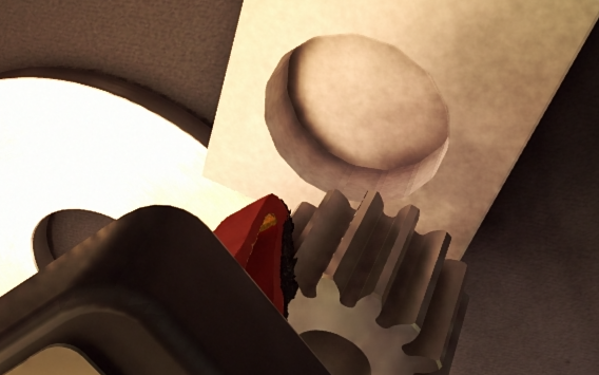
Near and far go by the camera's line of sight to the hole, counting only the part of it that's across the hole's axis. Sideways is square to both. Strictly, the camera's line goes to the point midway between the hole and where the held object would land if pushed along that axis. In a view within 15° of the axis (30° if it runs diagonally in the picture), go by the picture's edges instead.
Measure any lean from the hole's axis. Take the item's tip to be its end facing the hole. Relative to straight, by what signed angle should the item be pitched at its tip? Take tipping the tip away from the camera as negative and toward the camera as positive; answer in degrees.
-2.9°
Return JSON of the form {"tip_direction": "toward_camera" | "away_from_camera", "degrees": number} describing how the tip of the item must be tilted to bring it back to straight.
{"tip_direction": "away_from_camera", "degrees": 2.9}
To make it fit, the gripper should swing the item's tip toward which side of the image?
Left
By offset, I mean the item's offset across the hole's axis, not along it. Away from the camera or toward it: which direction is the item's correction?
Toward the camera.
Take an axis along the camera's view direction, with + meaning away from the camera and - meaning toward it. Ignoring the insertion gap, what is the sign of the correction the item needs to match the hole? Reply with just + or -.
-
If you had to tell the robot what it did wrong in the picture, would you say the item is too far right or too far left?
I'd say it's too far right.
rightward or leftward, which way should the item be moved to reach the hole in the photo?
leftward
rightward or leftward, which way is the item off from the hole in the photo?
rightward
